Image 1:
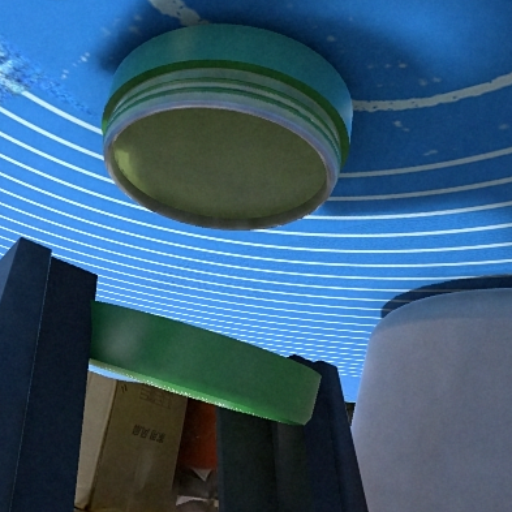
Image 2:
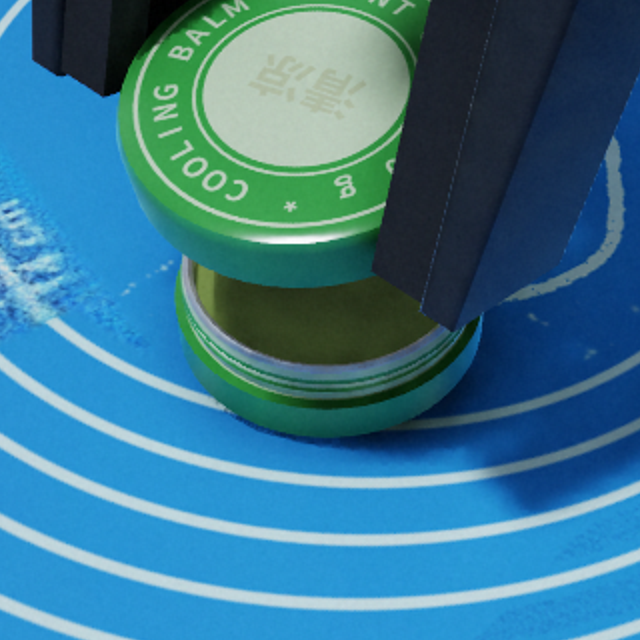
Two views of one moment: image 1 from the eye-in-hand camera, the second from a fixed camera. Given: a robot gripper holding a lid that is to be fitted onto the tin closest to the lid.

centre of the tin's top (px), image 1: (213, 180)
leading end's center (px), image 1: (182, 338)
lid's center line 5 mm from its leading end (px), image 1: (174, 366)
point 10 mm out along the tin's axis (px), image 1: (204, 230)
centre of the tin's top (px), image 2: (330, 257)
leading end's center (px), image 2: (317, 134)
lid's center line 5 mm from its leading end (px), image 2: (311, 108)
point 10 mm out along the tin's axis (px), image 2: (329, 207)
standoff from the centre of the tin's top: 28 mm
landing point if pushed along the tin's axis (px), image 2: (323, 284)
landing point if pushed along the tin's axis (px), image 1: (208, 194)

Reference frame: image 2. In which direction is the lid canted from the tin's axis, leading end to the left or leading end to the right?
right

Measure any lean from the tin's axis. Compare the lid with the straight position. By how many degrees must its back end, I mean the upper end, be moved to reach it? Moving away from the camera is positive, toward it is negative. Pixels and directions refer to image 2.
+6.8°

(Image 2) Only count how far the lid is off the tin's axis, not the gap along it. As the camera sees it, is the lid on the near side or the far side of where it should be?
the near side

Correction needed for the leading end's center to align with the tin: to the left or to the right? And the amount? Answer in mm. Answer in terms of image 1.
right, 1 mm
